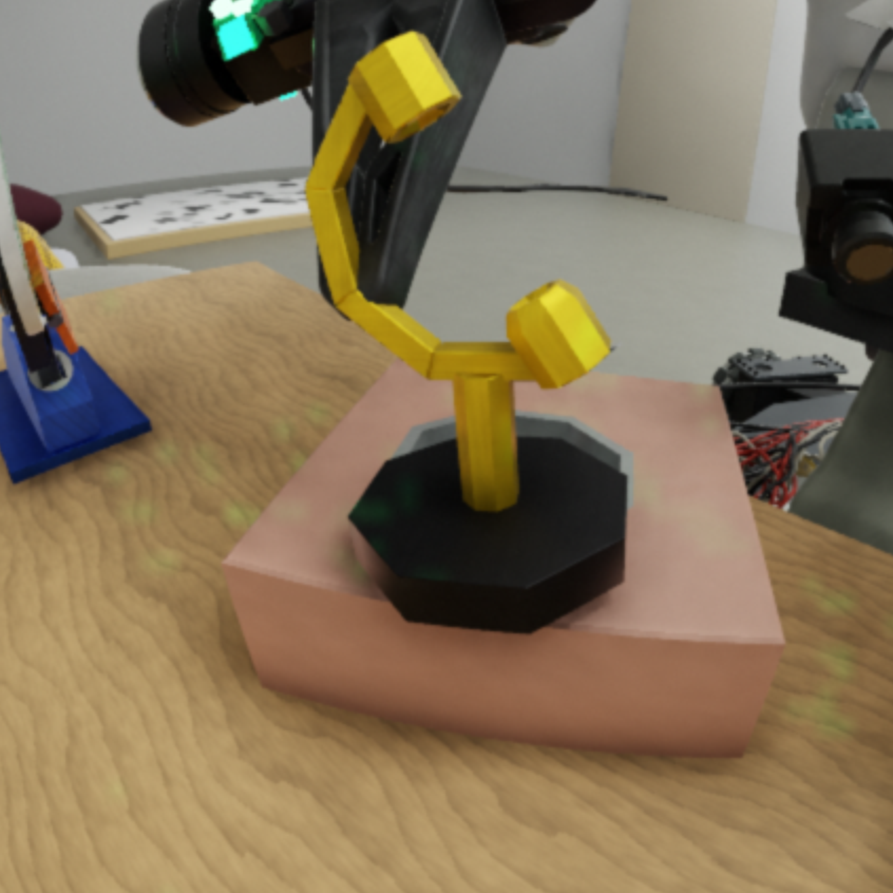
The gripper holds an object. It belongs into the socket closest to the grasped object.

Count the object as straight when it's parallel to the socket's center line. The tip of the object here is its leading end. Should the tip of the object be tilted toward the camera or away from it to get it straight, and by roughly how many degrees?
Away from the camera, 2°
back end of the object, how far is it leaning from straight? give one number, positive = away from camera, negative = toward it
+2°
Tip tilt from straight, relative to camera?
2° toward the camera.
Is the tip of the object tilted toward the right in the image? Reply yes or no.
yes
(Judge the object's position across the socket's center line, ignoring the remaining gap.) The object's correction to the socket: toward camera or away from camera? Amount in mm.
Away from camera, 30.5 mm.
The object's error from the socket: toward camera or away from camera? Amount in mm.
Toward camera, 30.5 mm.
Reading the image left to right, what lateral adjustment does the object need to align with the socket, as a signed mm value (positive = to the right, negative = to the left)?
+3.0 mm
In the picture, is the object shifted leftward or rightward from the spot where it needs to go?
It's shifted leftward.
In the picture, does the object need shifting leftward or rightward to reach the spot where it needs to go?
It needs shifting rightward.
